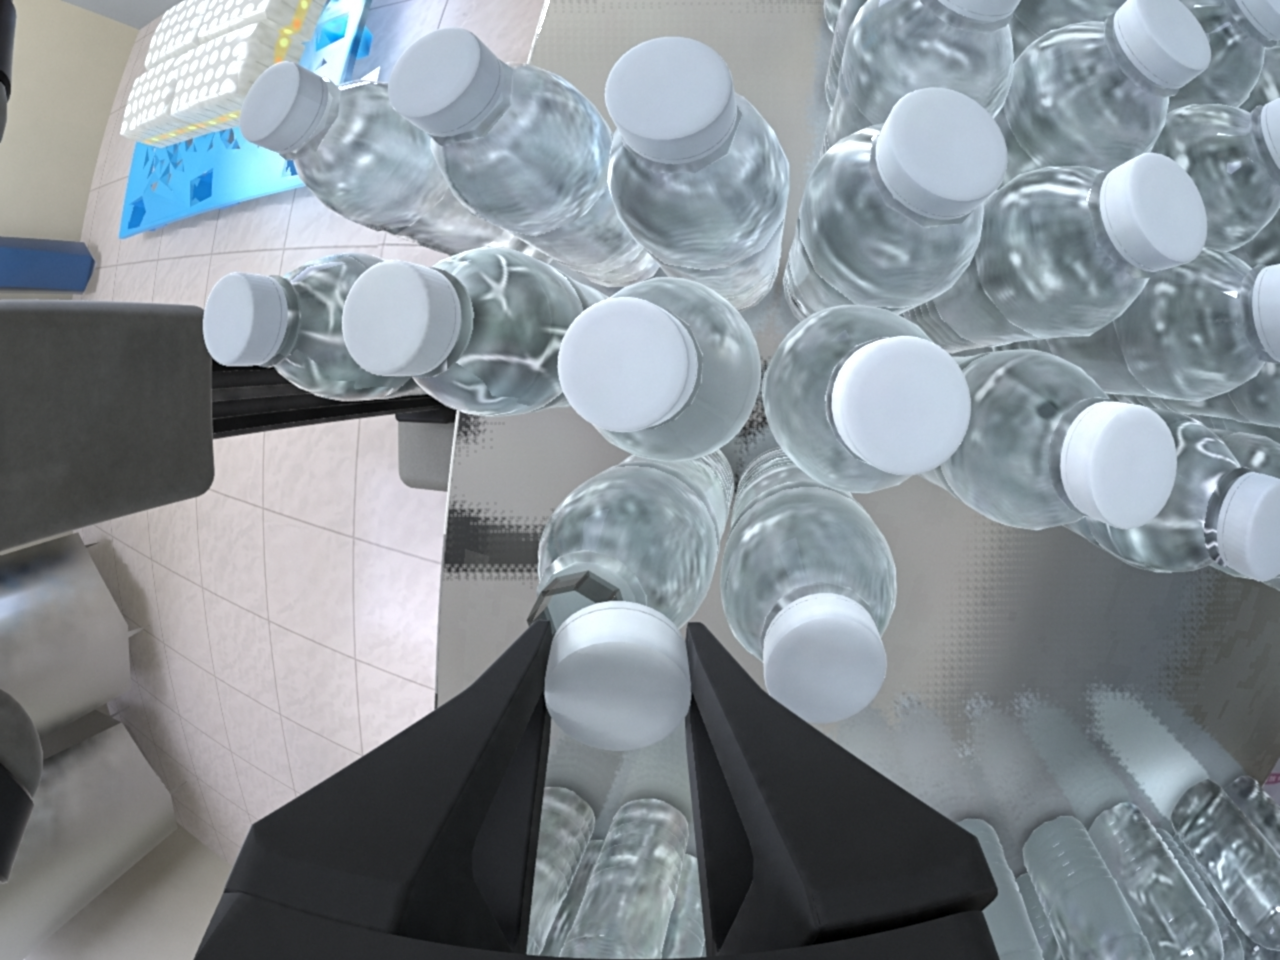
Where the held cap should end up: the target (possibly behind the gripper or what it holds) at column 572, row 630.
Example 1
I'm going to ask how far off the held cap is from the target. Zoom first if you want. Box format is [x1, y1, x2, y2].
[460, 420, 880, 840]
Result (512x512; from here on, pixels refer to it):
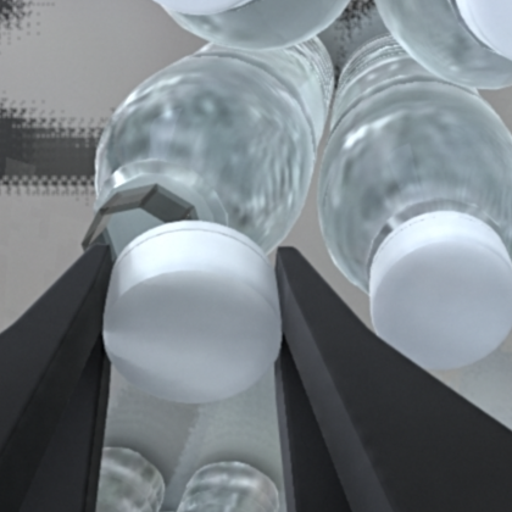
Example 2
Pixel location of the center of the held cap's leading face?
(193, 290)
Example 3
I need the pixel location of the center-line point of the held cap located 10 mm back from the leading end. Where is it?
(192, 326)
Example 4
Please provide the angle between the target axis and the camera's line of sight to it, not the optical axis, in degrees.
31 degrees
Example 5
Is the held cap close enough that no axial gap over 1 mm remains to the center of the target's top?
No
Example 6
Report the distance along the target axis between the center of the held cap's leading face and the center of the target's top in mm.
13.4 mm
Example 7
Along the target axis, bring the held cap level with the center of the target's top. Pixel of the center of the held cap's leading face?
(210, 258)
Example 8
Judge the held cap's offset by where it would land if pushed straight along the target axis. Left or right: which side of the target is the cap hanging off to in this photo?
right
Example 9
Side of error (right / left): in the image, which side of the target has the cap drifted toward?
Right
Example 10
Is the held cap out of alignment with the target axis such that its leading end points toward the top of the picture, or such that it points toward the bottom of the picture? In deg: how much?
Up, 8 degrees
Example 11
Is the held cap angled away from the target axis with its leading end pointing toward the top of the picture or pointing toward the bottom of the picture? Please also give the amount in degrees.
Up, 8 degrees
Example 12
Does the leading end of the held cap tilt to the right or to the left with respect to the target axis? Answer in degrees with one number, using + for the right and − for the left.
-13
